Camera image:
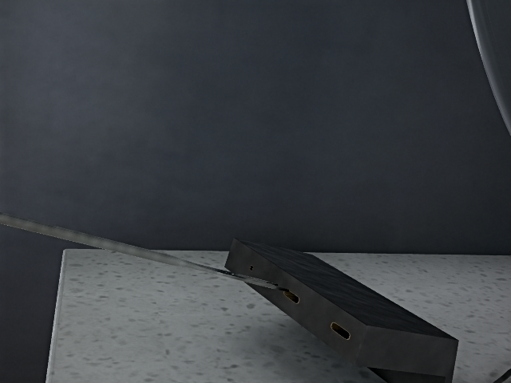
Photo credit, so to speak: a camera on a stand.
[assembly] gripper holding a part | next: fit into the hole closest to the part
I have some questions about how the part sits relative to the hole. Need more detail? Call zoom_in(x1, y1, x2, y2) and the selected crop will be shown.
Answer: zoom_in(210, 240, 310, 340)
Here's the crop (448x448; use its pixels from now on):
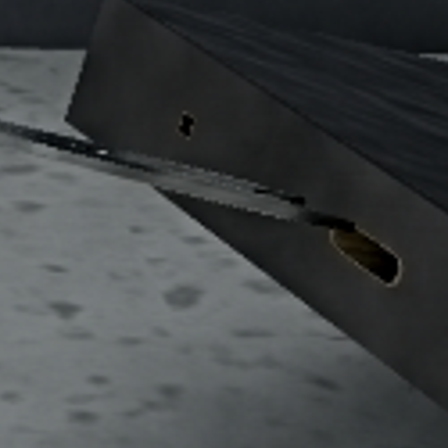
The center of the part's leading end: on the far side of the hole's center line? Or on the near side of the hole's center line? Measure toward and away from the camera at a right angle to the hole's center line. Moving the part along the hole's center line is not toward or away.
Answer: far side
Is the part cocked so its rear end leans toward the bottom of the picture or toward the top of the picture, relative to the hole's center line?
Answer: up
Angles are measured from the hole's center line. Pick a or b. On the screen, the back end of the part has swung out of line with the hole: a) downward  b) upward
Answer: b
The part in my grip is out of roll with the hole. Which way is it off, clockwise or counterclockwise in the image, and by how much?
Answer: Counterclockwise, by 5.8°.
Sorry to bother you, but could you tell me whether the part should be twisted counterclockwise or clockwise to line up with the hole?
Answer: Clockwise
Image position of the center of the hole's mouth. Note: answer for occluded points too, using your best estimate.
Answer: (365, 251)
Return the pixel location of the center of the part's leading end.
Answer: (326, 214)
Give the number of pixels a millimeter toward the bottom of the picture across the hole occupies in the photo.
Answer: 15.4
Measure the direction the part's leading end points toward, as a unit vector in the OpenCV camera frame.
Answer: [0.80, 0.27, 0.54]
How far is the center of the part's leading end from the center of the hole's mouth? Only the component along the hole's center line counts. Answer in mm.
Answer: 2.2 mm
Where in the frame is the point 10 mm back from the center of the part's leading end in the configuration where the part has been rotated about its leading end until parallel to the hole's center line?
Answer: (200, 191)
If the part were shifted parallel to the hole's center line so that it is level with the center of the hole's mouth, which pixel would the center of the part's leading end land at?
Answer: (353, 219)
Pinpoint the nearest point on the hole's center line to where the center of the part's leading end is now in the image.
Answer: (338, 247)
